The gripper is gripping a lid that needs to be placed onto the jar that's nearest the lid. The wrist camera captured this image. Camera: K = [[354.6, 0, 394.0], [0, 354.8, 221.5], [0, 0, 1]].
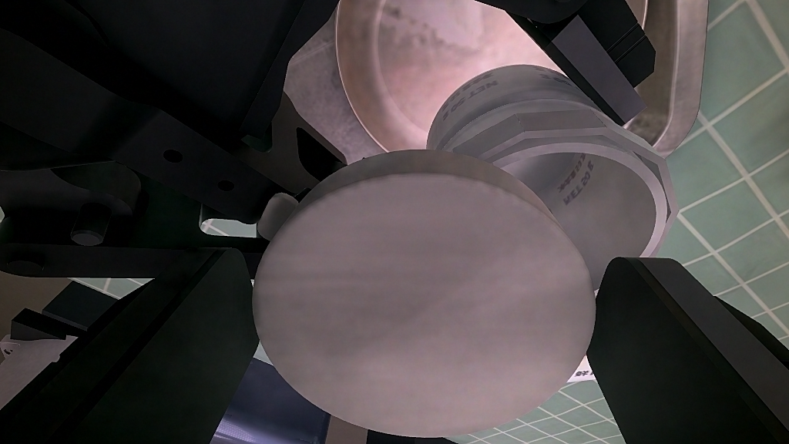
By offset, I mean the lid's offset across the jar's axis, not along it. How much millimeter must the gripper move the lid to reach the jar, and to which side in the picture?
26 mm to the right
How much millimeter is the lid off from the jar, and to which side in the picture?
26 mm to the left
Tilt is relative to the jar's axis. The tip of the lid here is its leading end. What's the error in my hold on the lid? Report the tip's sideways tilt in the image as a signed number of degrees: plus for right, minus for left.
-3°
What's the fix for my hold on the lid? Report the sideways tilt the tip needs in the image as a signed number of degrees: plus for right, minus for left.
3°
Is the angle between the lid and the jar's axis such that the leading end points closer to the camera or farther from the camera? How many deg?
11° farther
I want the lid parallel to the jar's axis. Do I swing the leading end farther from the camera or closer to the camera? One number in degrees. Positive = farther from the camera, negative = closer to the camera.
-11
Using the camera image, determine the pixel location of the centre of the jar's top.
(541, 244)
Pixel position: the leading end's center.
(409, 284)
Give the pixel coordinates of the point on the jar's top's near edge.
(542, 144)
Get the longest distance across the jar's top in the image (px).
241
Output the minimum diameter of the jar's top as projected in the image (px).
163
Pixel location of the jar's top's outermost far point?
(541, 312)
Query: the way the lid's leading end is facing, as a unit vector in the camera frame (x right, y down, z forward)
[0.07, -0.45, 0.89]
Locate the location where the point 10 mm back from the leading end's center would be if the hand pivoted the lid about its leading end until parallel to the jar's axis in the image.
(405, 331)
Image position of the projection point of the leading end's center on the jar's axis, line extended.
(559, 293)
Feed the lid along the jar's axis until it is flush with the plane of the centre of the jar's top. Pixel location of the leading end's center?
(412, 237)
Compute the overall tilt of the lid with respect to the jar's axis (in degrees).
12
